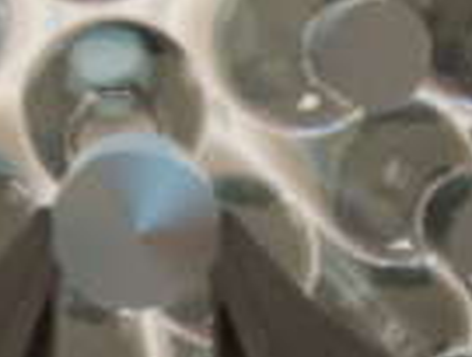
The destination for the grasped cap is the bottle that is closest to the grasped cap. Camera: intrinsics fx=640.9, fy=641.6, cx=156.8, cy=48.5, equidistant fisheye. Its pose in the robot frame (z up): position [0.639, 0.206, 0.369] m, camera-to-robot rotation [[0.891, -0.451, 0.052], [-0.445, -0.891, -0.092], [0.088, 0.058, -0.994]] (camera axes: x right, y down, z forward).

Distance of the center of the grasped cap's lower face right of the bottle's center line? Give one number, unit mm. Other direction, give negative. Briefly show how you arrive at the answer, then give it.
Leading end at (135, 205), bottle at (119, 150)
Gap along the axis ≈ 32.1 mm
Pushed straight on, it lands at (128, 164)
Its miss has a component of 8.6 px right
Scale that way ≈ 4.29 px/mm
Offset = 8.6 / 4.29 = 2.0 mm
Answer: +2.0

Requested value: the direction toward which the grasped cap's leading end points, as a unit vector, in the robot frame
[0.04, -0.04, -1.00]

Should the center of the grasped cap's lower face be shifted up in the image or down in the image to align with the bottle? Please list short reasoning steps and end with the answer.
Leading end at (135, 205), bottle at (119, 150)
Gap along the axis ≈ 32.1 mm
Pushed straight on, it lands at (128, 164)
Its miss has a component of 14.2 px down in the image
Scale that way ≈ 4.17 px/mm
Offset = 14.2 / 4.17 = 3.4 mm
Answer: Up

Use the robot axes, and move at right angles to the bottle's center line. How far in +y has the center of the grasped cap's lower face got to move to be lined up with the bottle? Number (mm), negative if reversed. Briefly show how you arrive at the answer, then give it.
Move right ≈ -2.0 mm, along [0.89, -0.45, 0.00]
Move down in the image ≈ -3.4 mm, along [-0.45, -0.89, 0.00]
y: -2.0 × -0.45 + -3.4 × -0.89 = 3.9 mm
Answer: +3.9

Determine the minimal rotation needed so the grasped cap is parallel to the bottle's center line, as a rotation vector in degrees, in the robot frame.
[2, 2, 0]

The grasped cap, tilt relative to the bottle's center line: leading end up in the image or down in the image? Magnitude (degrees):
1° down

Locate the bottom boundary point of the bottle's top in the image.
(119, 201)

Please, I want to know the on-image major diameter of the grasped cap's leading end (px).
150

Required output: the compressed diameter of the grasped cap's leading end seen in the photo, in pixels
142

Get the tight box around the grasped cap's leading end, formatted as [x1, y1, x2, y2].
[60, 131, 210, 274]

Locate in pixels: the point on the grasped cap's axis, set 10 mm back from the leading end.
(135, 221)

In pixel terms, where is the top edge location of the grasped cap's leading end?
(135, 130)

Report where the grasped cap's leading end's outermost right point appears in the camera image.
(211, 204)

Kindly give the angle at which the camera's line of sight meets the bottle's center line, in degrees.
12

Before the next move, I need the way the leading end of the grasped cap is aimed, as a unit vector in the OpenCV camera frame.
[-0.03, -0.04, 1.00]

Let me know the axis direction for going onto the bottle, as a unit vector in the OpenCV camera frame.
[-0.09, -0.06, 0.99]
